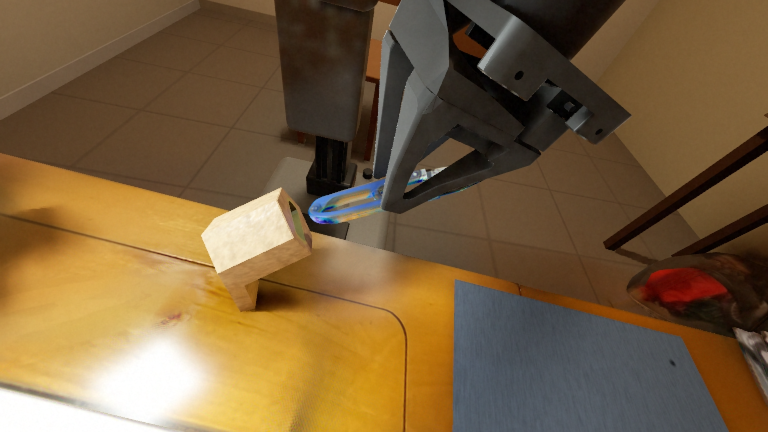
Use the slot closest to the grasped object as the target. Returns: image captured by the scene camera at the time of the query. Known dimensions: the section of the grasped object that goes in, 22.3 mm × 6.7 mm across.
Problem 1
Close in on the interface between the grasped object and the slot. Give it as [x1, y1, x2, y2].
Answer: [260, 120, 480, 340]
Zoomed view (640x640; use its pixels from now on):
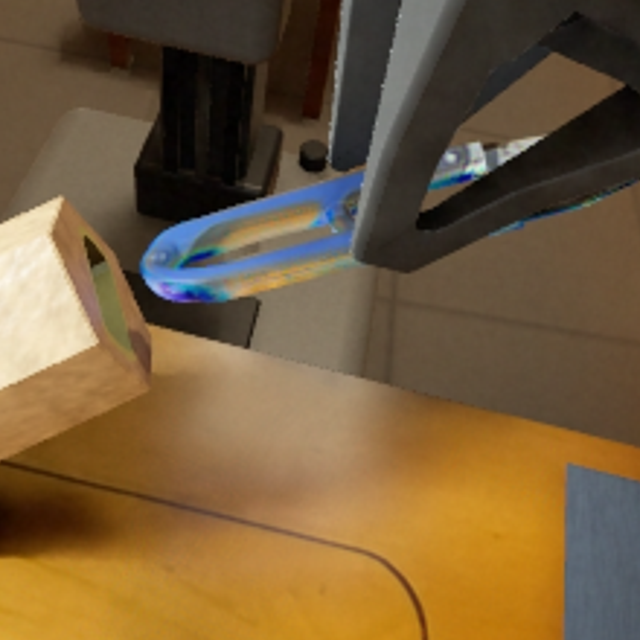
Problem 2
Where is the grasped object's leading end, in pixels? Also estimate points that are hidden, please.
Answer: (143, 275)
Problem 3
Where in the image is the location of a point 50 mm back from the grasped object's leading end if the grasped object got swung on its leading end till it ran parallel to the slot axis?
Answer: (355, 176)
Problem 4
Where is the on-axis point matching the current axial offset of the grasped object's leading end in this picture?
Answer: (143, 275)
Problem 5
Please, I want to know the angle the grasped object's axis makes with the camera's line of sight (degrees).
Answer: 76 deg
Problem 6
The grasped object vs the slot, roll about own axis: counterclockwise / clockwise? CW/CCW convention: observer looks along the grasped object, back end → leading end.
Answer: Clockwise
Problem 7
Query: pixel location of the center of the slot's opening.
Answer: (106, 292)
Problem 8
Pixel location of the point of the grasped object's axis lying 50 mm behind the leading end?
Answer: (370, 214)
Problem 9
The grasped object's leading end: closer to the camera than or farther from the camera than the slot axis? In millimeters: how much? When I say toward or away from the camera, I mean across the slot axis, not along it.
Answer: Can't tell exactly from this view: probably between 1.0 mm closer and 9.0 mm farther. I'd look again from closer, or from another side.
